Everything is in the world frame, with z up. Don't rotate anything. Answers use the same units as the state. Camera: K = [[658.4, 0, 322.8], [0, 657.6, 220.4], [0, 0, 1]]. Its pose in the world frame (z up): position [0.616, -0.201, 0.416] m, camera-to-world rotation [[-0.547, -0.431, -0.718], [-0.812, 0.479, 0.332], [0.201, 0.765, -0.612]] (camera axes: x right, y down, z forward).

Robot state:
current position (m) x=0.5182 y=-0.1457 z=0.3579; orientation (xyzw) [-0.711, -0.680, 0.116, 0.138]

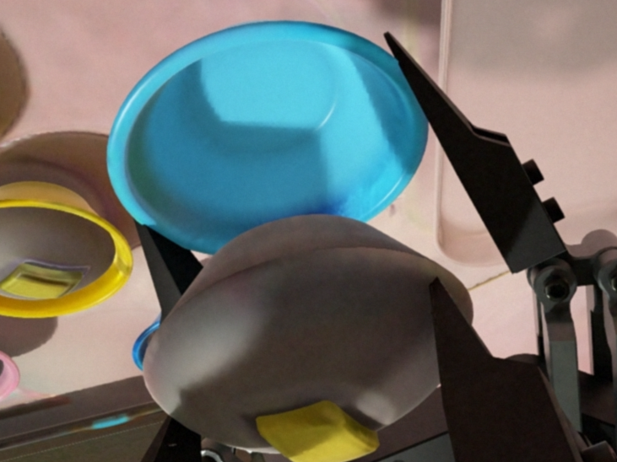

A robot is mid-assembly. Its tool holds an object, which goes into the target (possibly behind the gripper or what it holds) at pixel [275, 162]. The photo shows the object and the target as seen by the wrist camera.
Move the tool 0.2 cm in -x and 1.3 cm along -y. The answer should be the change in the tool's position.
x=-0.0020 y=-0.0130 z=0.0000
